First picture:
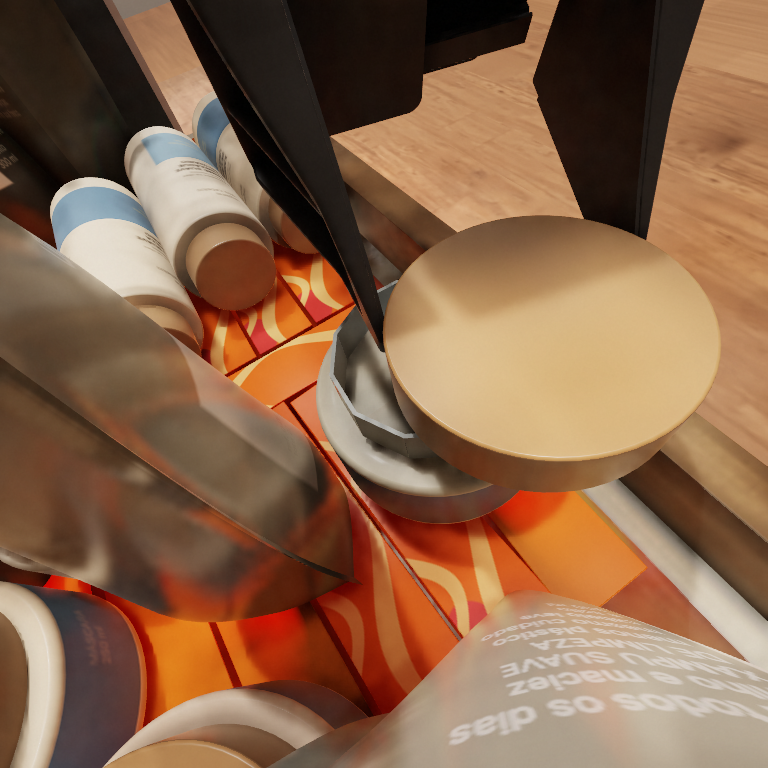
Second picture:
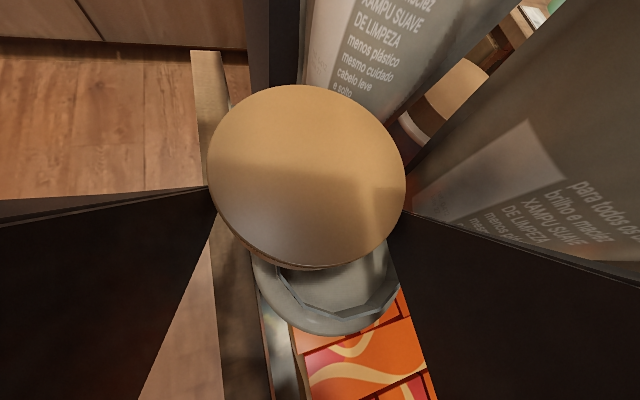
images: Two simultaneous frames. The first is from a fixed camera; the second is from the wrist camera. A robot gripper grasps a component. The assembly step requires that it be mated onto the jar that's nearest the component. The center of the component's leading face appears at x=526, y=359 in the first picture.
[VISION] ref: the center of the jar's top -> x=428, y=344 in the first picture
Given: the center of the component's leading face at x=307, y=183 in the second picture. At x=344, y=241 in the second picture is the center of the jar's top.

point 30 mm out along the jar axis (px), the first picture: x=421, y=277
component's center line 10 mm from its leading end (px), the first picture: x=531, y=337
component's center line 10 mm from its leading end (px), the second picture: x=311, y=173
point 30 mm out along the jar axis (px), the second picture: x=371, y=229
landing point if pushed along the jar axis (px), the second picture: x=304, y=191
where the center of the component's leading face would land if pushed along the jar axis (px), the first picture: x=521, y=380
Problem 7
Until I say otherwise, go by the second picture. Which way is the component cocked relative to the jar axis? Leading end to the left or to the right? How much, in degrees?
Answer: 0 degrees
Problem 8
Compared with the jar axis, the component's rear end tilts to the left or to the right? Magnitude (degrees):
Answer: 0 degrees
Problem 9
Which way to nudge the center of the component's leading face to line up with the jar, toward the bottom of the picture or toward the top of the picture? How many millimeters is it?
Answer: 24.5 mm down
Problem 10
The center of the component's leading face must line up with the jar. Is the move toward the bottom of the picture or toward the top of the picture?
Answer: down
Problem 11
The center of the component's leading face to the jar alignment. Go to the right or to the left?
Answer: right
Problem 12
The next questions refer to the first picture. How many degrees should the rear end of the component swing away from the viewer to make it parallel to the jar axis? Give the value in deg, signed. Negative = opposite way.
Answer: 0
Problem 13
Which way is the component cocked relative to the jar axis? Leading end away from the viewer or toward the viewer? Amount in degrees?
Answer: 0 degrees
